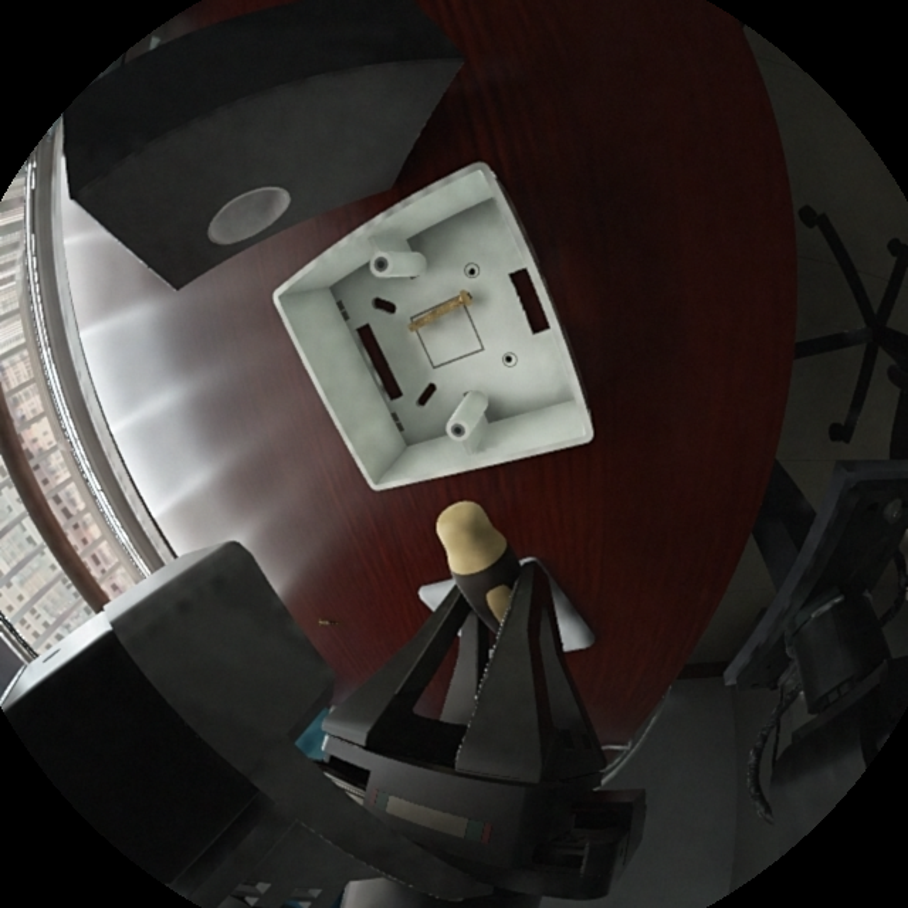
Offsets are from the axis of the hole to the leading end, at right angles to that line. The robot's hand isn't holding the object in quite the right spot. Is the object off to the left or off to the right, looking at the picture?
It's off to the right.
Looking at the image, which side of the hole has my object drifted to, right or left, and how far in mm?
Right, 12 mm
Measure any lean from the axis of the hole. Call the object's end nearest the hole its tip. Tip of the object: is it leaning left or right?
Right.
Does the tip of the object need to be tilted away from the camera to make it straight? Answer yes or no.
no
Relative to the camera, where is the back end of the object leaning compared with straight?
Toward the camera
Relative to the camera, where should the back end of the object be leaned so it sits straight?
Away from the camera
